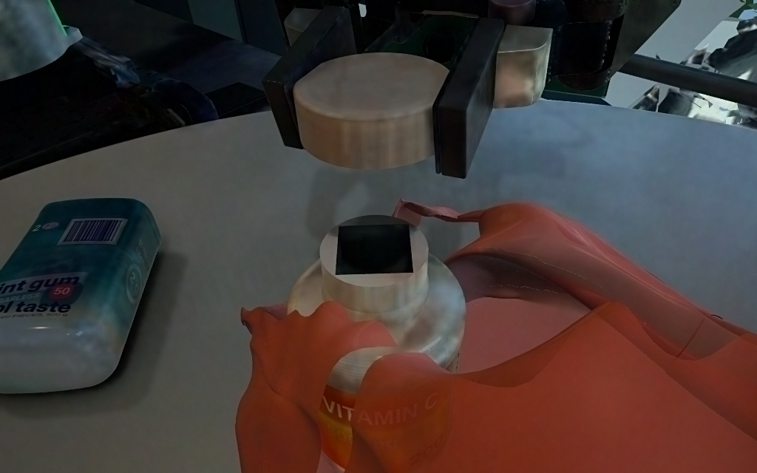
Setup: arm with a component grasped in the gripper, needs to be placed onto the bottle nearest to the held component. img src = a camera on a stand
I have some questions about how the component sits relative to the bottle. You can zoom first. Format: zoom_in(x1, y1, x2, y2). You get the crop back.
zoom_in(200, 30, 540, 370)
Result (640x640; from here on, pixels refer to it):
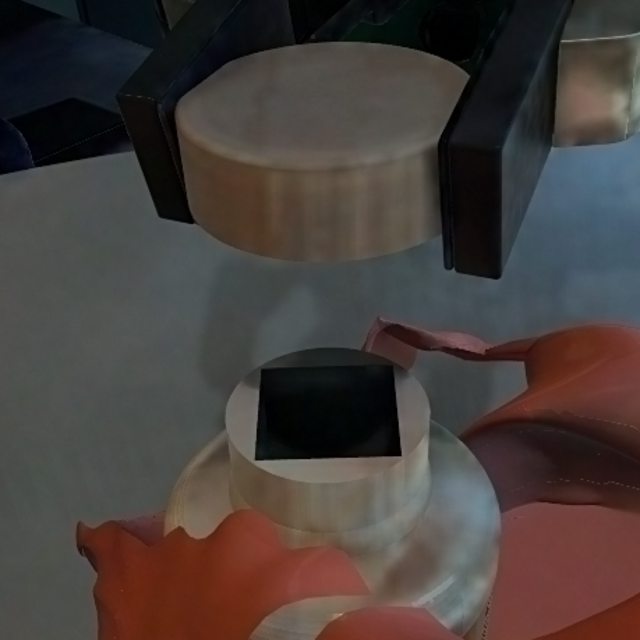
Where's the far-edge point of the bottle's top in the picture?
(325, 346)
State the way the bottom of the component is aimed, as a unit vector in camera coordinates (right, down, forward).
[0.04, 0.77, 0.63]
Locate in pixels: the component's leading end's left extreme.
(188, 193)
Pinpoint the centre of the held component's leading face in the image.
(332, 185)
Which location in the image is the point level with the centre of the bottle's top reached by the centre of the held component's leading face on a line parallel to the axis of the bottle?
(338, 370)
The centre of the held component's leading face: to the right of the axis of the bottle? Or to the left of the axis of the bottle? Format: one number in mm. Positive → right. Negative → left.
1.9
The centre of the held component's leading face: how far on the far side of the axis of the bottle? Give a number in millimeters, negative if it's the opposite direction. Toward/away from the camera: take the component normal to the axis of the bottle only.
9.4
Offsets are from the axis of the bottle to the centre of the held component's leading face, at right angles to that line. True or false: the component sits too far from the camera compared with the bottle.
True
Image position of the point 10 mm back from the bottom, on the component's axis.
(328, 115)
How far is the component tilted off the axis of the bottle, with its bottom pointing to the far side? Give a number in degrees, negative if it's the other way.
-1
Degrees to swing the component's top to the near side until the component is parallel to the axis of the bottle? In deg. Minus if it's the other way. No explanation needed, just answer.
1
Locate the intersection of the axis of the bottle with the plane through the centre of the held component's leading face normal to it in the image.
(319, 221)
